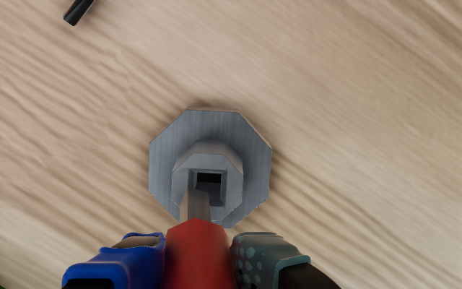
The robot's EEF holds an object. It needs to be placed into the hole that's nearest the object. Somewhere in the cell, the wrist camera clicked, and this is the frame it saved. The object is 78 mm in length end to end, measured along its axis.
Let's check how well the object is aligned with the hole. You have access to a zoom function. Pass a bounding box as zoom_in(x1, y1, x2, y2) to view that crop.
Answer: zoom_in(130, 140, 230, 240)
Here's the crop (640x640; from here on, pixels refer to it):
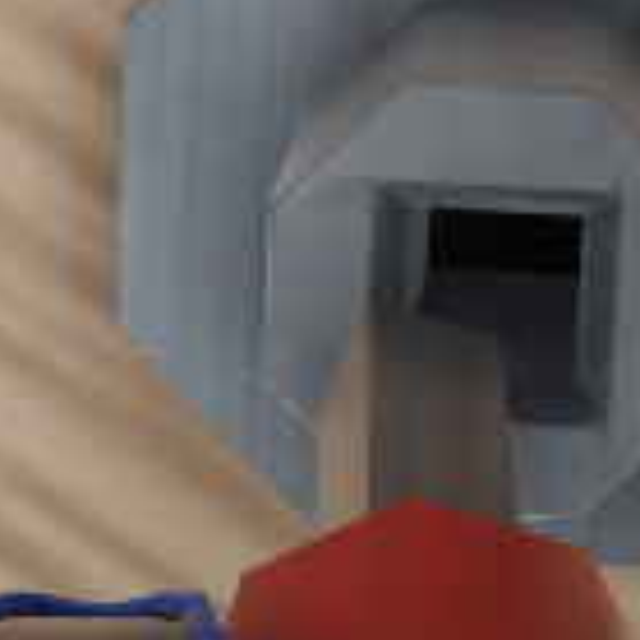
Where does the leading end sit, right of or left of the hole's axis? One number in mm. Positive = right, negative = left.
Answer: -4
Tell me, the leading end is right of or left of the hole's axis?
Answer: Left
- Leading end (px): (409, 366)
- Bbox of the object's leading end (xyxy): [323, 287, 495, 443]
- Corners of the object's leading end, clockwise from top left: (367, 287), (495, 326), (450, 443), (323, 405)
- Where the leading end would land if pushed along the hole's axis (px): (410, 359)
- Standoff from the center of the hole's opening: 1 mm
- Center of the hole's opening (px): (492, 305)
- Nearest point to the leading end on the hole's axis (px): (491, 311)
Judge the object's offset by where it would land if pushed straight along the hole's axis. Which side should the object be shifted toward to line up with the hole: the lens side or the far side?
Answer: the lens side
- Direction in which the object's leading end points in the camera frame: [-0.09, -0.33, 0.94]
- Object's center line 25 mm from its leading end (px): (419, 597)
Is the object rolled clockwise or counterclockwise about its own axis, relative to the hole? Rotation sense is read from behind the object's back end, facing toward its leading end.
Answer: Clockwise
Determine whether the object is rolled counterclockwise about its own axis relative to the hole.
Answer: No
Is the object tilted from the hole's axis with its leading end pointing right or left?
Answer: Left
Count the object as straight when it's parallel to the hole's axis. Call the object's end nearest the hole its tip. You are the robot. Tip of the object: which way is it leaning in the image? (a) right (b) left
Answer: b
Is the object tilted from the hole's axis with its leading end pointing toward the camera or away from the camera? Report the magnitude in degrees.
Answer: Toward, 4°
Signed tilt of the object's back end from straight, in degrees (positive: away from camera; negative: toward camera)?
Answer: +4°
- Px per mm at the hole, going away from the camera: 18.0
